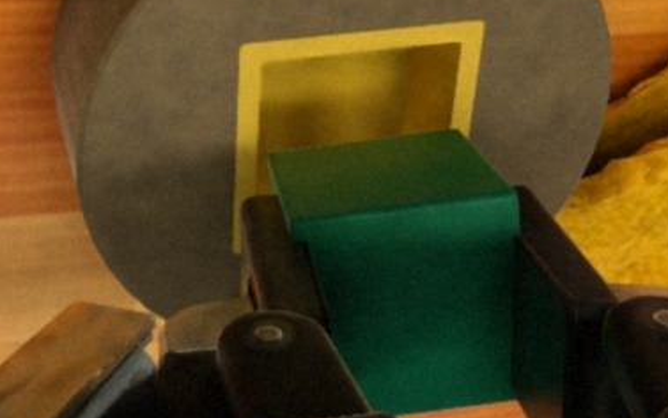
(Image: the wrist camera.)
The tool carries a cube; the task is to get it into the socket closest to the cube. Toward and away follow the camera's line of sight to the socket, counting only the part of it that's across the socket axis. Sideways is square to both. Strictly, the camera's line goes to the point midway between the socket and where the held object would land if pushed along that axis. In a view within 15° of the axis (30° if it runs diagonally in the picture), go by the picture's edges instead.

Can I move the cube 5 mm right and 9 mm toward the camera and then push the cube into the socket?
Not yet. Tilt the cube's back end 19° away from the camera, pivoting on its leading end. Roll it 5° clockwise, as seen from its back end. Then make that move, and guide it straight in.
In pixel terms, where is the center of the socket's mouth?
[355, 140]
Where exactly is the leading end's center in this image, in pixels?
[371, 230]
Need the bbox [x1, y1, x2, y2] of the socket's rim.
[253, 41, 462, 235]
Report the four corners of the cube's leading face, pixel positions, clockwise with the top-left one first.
[266, 151], [458, 126], [472, 305], [286, 330]
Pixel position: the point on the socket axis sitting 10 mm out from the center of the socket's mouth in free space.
[378, 176]
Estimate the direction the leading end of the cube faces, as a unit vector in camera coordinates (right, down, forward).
[-0.04, -0.21, 0.98]
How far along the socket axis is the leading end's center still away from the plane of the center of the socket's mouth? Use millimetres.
10 mm
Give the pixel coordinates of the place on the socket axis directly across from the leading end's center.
[377, 176]
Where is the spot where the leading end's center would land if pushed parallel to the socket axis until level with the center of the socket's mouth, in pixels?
[349, 192]
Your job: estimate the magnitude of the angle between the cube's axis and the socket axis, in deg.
19°
